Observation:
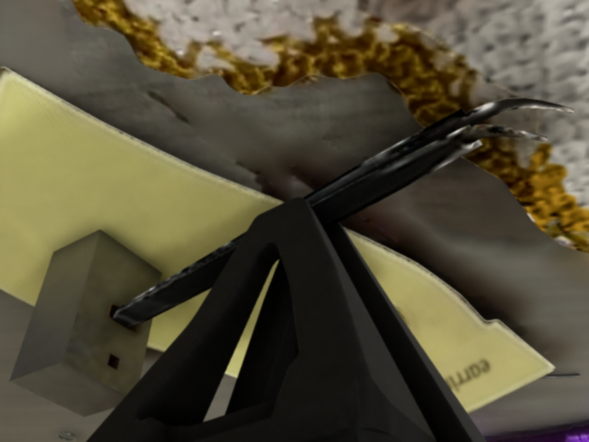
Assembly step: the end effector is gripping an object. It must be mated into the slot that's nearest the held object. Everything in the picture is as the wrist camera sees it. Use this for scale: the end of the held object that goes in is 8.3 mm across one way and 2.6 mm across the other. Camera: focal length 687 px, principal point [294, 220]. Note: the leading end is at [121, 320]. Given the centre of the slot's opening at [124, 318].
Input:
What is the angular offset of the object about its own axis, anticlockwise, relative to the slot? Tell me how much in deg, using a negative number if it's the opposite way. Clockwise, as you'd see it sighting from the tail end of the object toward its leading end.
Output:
1
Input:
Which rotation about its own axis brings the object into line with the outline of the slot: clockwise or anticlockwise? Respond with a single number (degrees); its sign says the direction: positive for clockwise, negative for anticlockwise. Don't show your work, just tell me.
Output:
1
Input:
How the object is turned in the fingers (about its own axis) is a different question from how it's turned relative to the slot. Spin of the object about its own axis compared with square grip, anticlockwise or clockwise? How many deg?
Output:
3° anticlockwise
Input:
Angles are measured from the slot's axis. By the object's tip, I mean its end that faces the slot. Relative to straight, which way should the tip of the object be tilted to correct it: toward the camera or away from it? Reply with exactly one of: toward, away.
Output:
away
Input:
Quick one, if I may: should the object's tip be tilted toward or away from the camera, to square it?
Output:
Away
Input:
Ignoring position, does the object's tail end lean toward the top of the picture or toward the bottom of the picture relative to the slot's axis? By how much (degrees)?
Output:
6° up
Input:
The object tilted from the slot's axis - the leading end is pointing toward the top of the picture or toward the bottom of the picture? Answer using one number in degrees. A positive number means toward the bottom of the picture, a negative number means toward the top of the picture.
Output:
6
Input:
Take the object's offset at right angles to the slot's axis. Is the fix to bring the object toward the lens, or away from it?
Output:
Away from the lens, 4.5 mm.
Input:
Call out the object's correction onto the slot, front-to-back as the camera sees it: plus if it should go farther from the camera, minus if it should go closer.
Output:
+4.5 mm
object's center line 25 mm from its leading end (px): [189, 283]
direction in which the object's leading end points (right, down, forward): [-0.81, 0.44, 0.38]
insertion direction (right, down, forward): [-0.81, 0.34, 0.47]
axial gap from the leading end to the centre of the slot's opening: 3.1 mm
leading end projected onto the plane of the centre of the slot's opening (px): [113, 323]
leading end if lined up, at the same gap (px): [131, 315]
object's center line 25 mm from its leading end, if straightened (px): [187, 294]
